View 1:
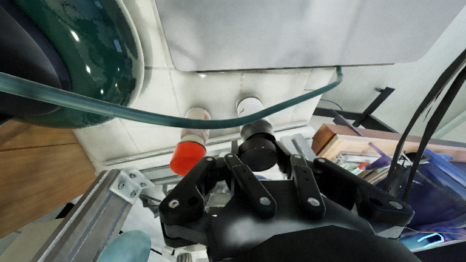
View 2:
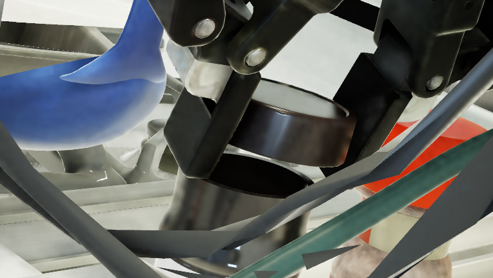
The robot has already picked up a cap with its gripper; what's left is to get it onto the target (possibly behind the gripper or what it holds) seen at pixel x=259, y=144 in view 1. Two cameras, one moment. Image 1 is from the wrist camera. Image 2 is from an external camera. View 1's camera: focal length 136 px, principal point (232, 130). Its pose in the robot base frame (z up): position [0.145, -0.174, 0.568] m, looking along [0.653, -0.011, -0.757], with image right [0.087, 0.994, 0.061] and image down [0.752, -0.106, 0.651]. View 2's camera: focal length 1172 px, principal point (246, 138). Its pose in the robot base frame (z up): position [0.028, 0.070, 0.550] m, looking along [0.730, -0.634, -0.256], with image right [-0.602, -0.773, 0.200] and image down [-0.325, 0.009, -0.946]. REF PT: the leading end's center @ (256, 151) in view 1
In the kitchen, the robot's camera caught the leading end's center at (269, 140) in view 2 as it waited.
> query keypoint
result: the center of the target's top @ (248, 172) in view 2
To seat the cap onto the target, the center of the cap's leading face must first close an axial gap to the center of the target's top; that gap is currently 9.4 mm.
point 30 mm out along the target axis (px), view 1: (265, 165)
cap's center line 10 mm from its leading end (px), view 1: (257, 158)
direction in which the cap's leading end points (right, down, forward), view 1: [0.02, -0.65, 0.76]
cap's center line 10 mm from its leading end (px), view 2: (278, 107)
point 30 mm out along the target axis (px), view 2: (269, 72)
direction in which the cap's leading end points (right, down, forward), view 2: [-0.26, 0.94, 0.22]
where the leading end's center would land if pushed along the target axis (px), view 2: (262, 170)
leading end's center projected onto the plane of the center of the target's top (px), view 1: (254, 145)
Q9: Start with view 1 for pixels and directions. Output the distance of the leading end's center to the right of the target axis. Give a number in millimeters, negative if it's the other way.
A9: -6.5
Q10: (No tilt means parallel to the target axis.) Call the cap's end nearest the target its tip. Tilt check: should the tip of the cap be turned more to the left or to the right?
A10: left
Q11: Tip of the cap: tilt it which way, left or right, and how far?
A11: 4° to the left
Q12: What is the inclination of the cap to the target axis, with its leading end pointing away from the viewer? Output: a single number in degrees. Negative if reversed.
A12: 1
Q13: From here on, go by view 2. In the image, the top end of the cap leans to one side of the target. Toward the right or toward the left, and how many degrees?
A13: Toward the right, 4°
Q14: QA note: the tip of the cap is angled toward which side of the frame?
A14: Left
